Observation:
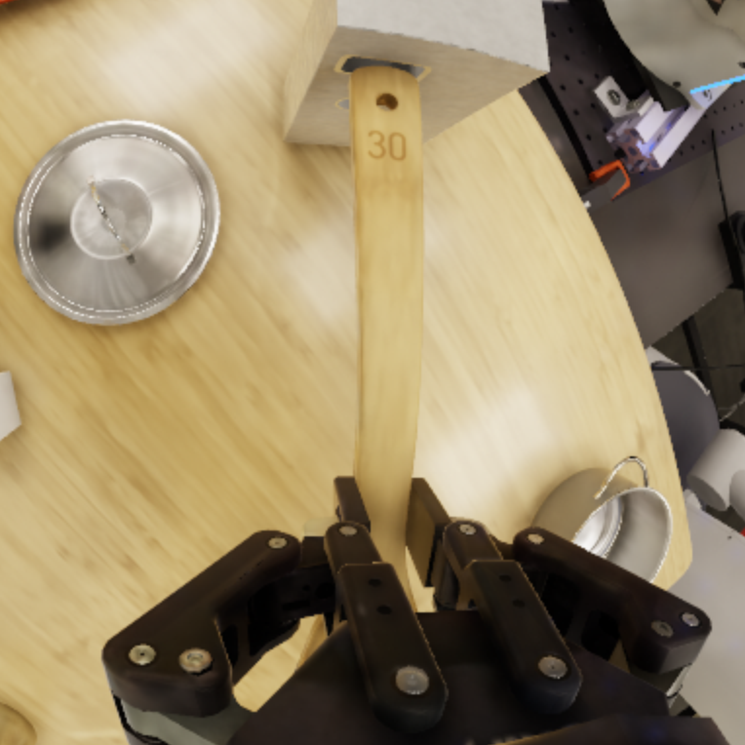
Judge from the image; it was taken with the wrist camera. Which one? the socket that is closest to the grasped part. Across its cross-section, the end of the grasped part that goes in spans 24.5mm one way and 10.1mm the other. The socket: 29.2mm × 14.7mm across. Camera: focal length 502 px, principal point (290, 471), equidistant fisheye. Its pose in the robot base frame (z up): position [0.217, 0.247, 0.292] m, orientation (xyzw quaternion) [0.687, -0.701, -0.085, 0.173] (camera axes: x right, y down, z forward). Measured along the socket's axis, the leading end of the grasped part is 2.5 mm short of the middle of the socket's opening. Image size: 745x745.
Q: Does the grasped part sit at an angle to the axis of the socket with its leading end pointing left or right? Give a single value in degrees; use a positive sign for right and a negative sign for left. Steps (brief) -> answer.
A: Leading end at (382, 70)
50 mm back along its center line: (386, 190)
If it were straight, that would be at (383, 195)
The difference has a component of 2.9 px right
At about 2.92 px/mm, that's 2.9 / 2.92 = 1.0 mm
Its rear end leans asin(1.0 / 50) = 1° that way, so its leading end points left
Answer: -1
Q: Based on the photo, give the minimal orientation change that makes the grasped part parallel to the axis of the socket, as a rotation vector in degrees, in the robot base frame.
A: [0, -8, 1]
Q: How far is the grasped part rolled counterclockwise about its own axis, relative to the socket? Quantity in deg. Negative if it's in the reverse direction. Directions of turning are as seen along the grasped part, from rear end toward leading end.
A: 7
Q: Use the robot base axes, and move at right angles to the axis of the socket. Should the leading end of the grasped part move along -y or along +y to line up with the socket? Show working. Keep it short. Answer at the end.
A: Move right ≈ 0.2 mm, along [0.00, -0.95, 0.30]
Move farther from the camera ≈ 3.8 mm, along [0.00, -0.30, -0.95]
y: 0.2 × -0.95 + 3.8 × -0.3 = -1.3 mm
Answer: -y
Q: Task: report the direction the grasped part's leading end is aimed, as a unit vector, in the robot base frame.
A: [0.99, -0.02, -0.15]
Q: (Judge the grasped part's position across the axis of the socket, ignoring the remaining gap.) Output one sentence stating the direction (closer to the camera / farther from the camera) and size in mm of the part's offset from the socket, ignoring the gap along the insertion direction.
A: The part is 3.8 mm closer to the camera.
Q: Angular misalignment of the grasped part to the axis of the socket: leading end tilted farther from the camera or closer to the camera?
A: farther
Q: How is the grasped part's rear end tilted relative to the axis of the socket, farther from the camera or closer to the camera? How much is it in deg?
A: closer, 8 degrees
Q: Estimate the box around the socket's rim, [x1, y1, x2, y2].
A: [339, 56, 427, 81]
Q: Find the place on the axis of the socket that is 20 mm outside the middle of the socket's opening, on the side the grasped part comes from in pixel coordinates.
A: (383, 115)
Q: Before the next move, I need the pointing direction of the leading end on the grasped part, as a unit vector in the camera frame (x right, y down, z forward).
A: [0.01, -0.98, -0.22]
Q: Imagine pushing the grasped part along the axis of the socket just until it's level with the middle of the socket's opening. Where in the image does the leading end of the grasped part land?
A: (382, 64)
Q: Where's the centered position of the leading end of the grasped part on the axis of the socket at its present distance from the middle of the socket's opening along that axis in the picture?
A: (383, 74)
